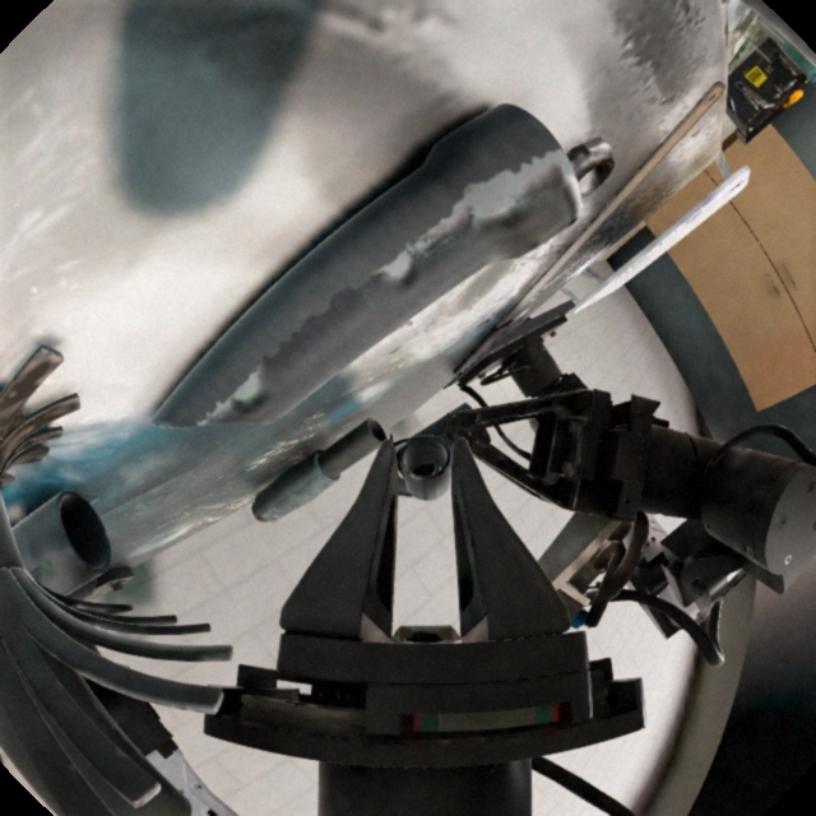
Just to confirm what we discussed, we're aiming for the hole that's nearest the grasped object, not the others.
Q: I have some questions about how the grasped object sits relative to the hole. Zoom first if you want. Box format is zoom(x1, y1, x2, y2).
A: zoom(350, 400, 510, 560)
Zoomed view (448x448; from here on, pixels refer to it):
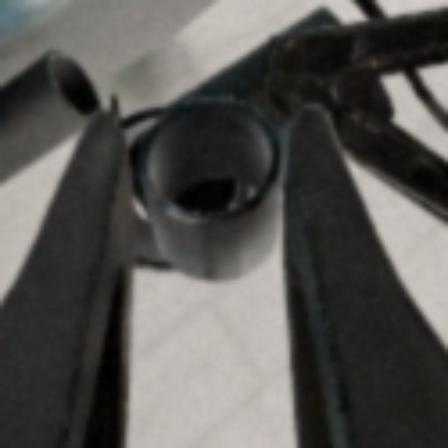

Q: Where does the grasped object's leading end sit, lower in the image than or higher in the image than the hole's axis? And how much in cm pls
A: Lower, 0.5 cm

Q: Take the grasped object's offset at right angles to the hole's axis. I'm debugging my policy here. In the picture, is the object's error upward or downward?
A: Downward

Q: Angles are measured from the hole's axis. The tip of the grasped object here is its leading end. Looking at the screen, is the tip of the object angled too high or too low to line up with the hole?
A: Too low

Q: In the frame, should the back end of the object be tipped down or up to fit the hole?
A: down

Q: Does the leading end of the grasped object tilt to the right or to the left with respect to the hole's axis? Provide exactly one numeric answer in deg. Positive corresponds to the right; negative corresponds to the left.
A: 2.2

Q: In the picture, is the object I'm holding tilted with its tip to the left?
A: No
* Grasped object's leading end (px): x=217, y=226
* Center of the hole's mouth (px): x=165, y=190
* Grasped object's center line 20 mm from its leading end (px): x=210, y=170
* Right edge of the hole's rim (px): x=239, y=190
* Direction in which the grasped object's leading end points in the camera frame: [0.09, 0.55, 0.83]

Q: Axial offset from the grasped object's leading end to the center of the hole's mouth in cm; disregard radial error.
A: Can't tell exactly from nearly end-on: roughly 0 to 1.6 cm. A side view would settle it.
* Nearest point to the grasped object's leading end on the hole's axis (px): x=160, y=195
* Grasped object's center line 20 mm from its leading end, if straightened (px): x=216, y=240
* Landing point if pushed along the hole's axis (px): x=217, y=219
